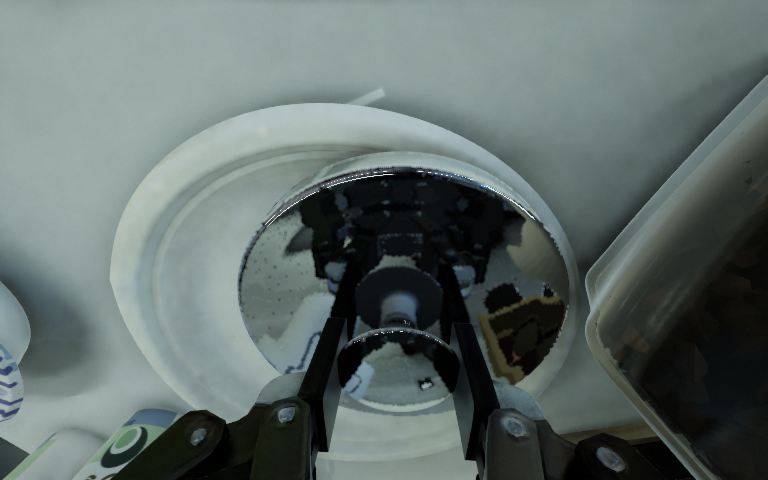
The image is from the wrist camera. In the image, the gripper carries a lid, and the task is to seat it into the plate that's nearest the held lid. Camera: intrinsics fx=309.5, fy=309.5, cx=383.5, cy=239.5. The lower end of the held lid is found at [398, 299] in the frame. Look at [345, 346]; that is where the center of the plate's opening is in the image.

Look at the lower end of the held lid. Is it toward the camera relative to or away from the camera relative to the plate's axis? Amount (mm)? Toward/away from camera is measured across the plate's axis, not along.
toward, 37.3 mm

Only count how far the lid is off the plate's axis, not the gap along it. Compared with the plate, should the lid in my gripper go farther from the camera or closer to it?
It should go farther from the camera.

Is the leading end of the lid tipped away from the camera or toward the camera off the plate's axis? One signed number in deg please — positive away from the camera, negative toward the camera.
-1.1
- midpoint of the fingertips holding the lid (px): [397, 338]
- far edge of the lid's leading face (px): [383, 389]
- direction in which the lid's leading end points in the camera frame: [0.05, -0.51, 0.86]
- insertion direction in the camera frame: [0.05, -0.49, 0.87]
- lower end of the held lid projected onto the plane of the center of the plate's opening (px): [398, 294]
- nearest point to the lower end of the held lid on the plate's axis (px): [344, 351]
